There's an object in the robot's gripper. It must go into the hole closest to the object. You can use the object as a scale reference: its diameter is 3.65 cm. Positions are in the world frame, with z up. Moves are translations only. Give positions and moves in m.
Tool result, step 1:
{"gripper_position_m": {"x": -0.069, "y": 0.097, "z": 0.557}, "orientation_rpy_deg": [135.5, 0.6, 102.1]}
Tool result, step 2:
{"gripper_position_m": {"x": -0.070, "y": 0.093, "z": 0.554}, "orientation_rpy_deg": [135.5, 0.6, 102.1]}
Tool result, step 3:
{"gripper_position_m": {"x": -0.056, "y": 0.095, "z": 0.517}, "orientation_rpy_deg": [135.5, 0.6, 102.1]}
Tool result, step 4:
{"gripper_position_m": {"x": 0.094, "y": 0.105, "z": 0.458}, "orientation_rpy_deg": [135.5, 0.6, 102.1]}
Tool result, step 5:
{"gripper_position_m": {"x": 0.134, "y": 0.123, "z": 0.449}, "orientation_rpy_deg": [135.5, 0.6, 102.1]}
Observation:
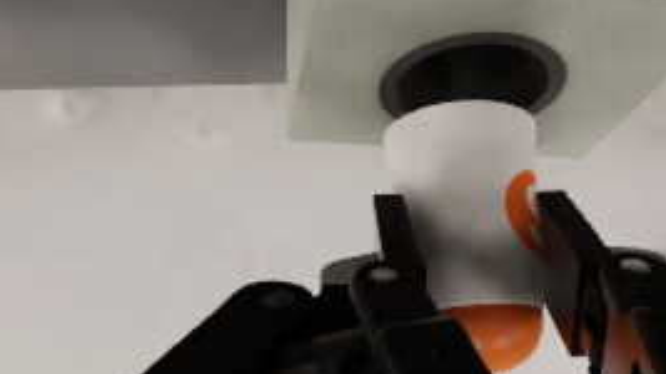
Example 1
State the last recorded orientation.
[135.5, 0.6, 102.1]
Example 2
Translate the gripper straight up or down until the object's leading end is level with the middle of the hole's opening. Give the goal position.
{"x": 0.134, "y": 0.123, "z": 0.438}
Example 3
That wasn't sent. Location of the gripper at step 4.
{"x": 0.094, "y": 0.105, "z": 0.458}
